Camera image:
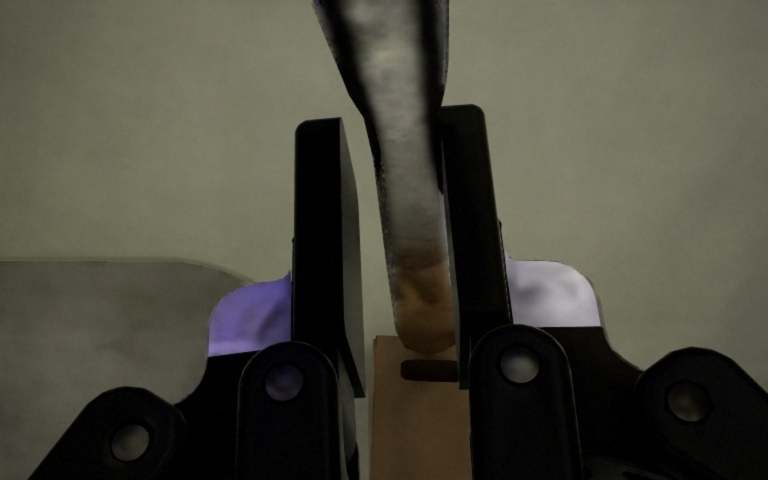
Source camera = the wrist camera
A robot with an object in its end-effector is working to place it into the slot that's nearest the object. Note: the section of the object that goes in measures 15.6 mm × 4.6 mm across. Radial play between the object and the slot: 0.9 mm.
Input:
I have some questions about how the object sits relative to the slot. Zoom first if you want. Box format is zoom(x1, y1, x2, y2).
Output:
zoom(300, 160, 580, 440)
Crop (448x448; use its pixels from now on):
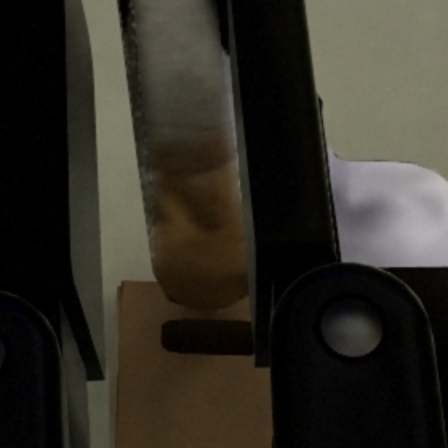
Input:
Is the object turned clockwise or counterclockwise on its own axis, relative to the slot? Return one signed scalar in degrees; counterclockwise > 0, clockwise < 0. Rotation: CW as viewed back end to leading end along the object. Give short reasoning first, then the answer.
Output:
Across its leading end, its midline runs from [186, 303] to [236, 298]
Matched to the slot, that would run from [186, 301] to [236, 300]
So it's rolled about 5° counterclockwise
=> +5
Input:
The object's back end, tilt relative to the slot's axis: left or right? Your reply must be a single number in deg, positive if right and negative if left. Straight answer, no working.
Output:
-4
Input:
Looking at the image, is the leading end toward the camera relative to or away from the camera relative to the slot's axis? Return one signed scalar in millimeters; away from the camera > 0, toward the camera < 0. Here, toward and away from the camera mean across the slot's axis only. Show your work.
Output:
Leading end at [211, 301], slot at [215, 337]
Gap along the axis ≈ 3.5 mm
Pushed straight in, it lands at [209, 312]
Its miss has a component of 23.8 px away from the camera
Scale that way ≈ 5.48 px/mm
Offset = 23.8 / 5.48 = 4.3 mm
=> +4.3
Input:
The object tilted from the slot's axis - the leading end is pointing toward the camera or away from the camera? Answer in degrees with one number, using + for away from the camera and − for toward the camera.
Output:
+14
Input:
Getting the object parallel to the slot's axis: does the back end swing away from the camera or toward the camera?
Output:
Away
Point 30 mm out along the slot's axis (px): [228, 231]
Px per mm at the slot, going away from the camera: 5.5
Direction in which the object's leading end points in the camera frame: [0.09, 0.42, 0.91]
